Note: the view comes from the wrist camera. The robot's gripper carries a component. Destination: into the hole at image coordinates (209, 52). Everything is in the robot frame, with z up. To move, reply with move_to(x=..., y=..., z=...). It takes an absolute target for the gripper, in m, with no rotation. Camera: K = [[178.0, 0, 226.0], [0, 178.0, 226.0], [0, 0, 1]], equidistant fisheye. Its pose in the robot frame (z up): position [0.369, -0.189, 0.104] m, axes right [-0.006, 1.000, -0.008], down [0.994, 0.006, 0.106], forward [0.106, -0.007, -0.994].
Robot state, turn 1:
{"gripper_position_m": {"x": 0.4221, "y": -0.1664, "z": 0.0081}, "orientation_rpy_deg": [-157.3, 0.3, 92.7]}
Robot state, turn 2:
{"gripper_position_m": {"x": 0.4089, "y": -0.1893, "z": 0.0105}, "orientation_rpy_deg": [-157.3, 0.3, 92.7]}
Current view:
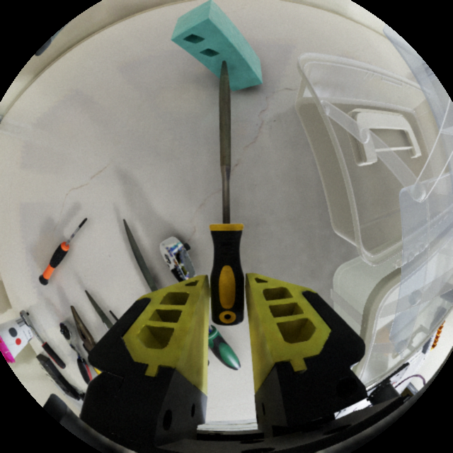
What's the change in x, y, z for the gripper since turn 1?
{"x": -0.0132, "y": -0.0229, "z": 0.0024}

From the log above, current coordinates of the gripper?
{"x": 0.4089, "y": -0.1893, "z": 0.0105}

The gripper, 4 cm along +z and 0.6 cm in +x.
move_to(x=0.4149, y=-0.1893, z=0.0505)
